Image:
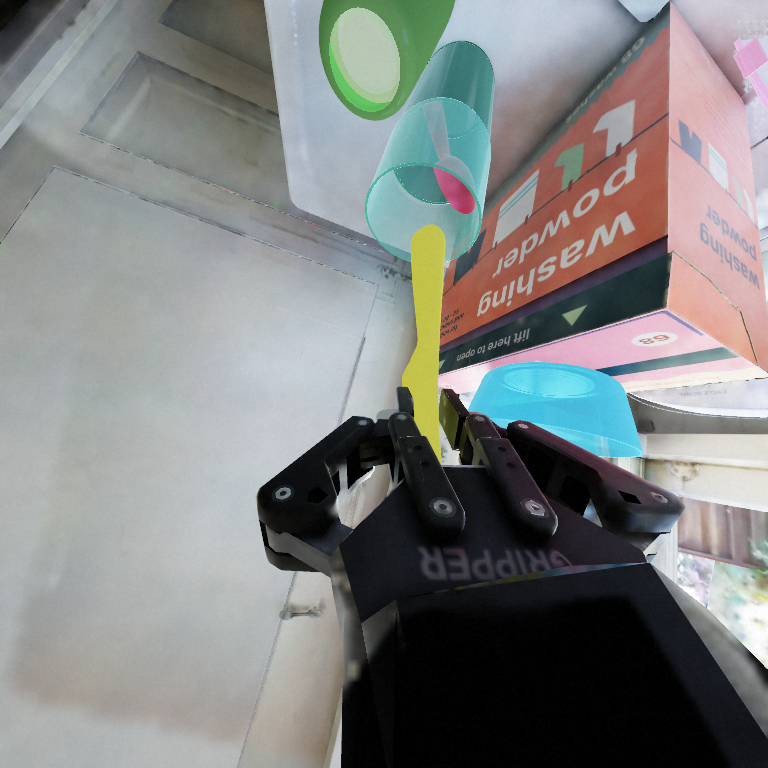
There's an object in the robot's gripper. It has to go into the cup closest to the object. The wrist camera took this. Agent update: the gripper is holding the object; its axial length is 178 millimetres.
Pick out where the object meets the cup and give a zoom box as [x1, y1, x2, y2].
[310, 100, 550, 340]
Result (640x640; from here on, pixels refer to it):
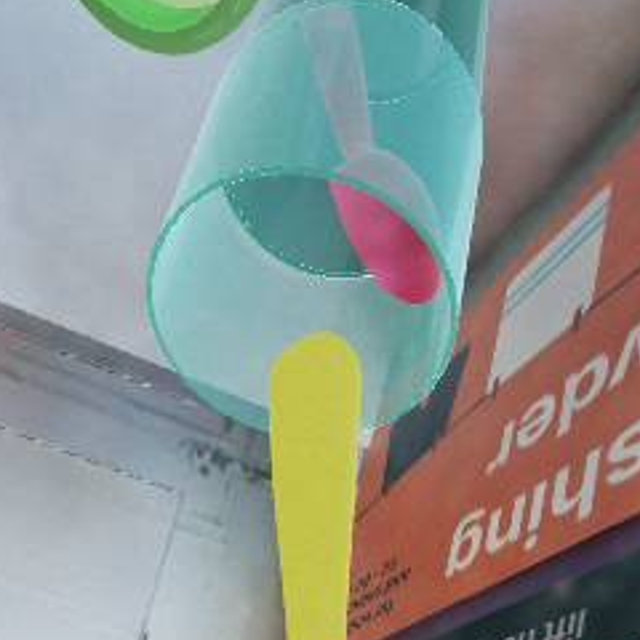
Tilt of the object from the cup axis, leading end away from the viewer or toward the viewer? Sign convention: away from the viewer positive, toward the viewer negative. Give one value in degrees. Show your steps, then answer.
If it were straight, the object would be seen about 45° from end-on
It's seen about 49° from end-on
Its rear end leans 49 - 45 = 4° away from the viewer, so its leading end points toward the viewer
=> -4
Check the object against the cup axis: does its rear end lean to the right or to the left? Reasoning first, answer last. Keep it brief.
Leading end at (321, 333)
50 mm back along its center line: (317, 499)
If it were straight, that would be at (281, 487)
The difference has a component of 37.7 px to the right
At about 3.81 px/mm, that's 37.7 / 3.81 = 9.9 mm
Its rear end leans asin(9.9 / 50) = 11° that way, so its leading end points to the left
=> Right
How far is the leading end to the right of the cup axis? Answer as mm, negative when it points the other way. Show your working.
Leading end at (321, 333), cup at (295, 328)
Gap along the axis ≈ 2.0 mm
Pushed straight in, it lands at (322, 327)
Its miss has a component of 25.7 px to the right
Scale that way ≈ 3.58 px/mm
Offset = 25.7 / 3.58 = 7.2 mm
=> +7.2
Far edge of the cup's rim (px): (271, 429)
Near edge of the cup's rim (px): (331, 177)
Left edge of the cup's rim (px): (151, 291)
